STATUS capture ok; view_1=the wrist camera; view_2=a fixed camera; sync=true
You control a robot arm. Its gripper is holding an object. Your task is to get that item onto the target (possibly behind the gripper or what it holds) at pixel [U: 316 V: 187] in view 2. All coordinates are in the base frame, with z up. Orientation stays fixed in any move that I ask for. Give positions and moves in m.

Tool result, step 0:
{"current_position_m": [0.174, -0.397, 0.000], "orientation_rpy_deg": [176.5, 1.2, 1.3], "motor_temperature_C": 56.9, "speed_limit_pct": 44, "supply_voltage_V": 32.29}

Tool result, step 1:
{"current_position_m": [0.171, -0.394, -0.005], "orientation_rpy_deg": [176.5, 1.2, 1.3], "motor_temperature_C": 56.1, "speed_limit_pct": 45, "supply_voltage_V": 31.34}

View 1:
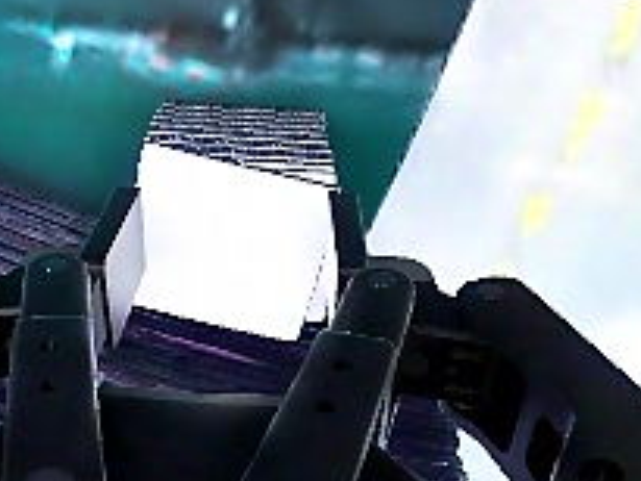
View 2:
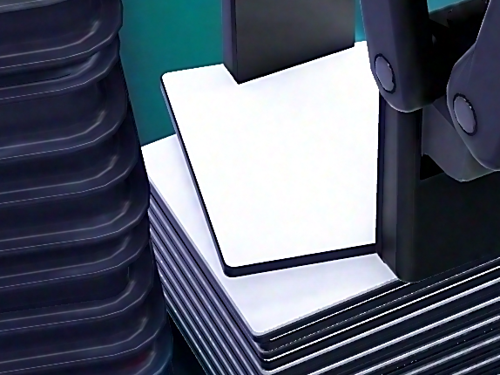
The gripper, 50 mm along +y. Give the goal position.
[0.171, -0.344, -0.005]
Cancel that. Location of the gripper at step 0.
[0.174, -0.397, 0.000]
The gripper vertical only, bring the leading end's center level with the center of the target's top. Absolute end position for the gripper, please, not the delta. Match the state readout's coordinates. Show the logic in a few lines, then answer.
Now at [0.171, -0.394, -0.005]
Move by [0.000, 0.000, -0.004]
x: 0.171 + 0.000 = 0.171
y: -0.394 + 0.000 = -0.394
z: -0.005 - 0.004 = -0.009
Final answer: [0.171, -0.394, -0.009]
